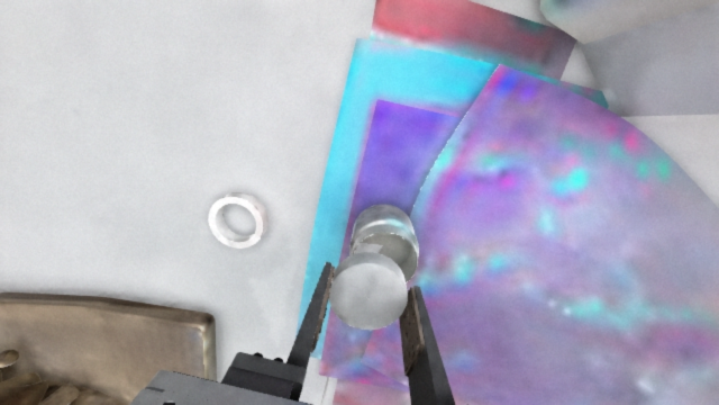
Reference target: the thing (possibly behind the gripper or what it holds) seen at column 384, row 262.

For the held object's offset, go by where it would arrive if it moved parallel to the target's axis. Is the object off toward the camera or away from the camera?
away from the camera
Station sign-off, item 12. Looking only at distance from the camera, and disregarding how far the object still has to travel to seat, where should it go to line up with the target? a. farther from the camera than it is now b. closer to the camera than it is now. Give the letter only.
b
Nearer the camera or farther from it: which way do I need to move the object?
Nearer the camera.
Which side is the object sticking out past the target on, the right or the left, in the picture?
left
